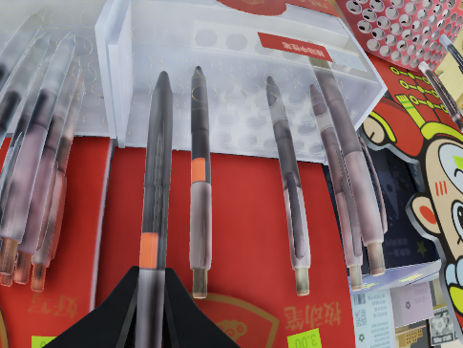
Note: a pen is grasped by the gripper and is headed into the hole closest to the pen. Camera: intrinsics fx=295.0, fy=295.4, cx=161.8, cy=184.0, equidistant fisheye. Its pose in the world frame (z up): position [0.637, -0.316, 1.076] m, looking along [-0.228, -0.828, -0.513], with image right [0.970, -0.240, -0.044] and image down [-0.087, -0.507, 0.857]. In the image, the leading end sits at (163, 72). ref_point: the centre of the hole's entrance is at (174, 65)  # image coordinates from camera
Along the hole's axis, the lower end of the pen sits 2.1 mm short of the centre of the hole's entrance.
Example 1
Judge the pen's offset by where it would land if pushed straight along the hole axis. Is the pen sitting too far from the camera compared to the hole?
Yes

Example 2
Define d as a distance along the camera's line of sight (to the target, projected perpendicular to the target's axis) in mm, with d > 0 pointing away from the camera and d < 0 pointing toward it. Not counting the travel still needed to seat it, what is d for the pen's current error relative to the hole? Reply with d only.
2.9

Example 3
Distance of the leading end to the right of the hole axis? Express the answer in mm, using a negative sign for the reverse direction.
-4.7

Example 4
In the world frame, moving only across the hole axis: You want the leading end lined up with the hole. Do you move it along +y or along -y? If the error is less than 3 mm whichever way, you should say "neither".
neither

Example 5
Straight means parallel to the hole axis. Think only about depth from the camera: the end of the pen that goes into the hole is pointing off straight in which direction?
Toward the camera

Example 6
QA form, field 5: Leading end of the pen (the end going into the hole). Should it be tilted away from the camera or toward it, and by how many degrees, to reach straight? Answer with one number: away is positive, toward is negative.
14°

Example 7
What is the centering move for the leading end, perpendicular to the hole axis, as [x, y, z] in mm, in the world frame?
[5.3, 1.5, 0.0]

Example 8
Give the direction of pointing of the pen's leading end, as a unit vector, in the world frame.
[0.07, 0.23, -0.97]

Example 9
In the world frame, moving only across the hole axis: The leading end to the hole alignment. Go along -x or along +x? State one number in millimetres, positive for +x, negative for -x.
5.3

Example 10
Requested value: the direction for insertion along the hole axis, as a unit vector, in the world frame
[0.00, 0.00, -1.00]

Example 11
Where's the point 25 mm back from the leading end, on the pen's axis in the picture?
(161, 116)

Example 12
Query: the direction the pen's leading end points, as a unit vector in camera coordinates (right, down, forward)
[0.05, -0.96, 0.29]

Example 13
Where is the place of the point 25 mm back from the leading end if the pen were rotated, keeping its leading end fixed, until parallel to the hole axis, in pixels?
(161, 107)

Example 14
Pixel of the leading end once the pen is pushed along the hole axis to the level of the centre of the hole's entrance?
(164, 69)
